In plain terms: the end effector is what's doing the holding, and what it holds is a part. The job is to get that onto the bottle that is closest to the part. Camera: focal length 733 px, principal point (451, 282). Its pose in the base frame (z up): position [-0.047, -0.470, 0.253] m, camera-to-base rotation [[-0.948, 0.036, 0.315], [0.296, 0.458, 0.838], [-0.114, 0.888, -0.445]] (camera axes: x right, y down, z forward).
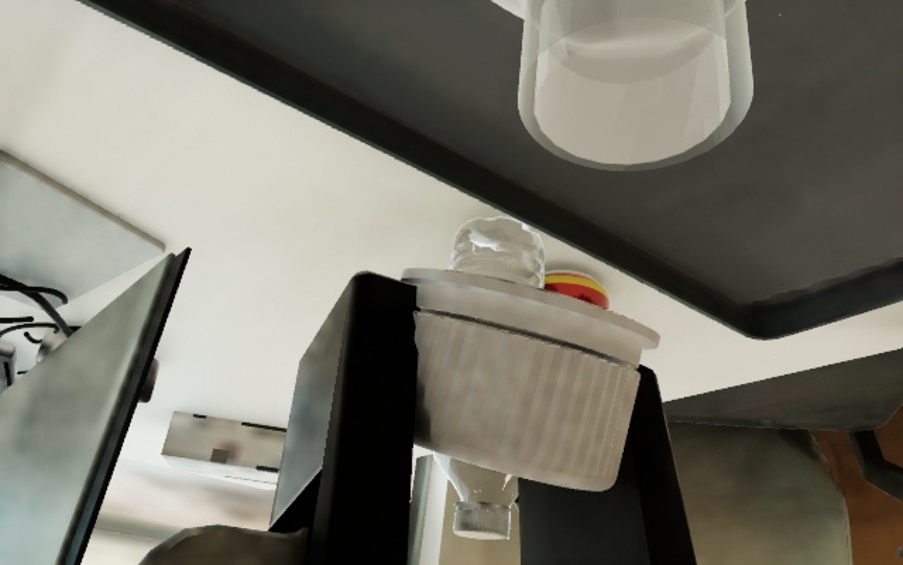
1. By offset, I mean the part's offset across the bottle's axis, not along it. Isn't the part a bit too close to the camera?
No
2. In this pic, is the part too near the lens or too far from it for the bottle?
Too far
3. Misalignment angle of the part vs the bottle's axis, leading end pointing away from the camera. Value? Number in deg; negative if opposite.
-18
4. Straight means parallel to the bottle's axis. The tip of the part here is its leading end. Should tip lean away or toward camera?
away
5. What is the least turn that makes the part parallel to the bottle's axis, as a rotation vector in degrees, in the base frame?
[15, -14, 0]
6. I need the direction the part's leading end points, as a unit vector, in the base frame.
[-0.24, -0.26, -0.93]
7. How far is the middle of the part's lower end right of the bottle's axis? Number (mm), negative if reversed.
-9.9
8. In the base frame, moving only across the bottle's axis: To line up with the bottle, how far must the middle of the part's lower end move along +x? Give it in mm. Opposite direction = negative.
-10.0
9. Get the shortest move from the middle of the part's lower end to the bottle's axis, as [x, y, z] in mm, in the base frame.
[-10.0, 0.4, 0.0]
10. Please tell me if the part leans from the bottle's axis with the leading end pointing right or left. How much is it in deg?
right, 11 deg
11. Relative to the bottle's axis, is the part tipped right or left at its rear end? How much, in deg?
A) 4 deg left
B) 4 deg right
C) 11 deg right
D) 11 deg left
D
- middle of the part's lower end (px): (529, 301)
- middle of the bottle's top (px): (628, 108)
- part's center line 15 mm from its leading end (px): (493, 442)
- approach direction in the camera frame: [0.11, -0.89, 0.44]
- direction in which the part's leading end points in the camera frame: [0.26, -0.96, 0.12]
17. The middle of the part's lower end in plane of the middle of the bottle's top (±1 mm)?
no
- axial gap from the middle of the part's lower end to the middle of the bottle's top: 24.7 mm
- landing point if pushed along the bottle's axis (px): (543, 115)
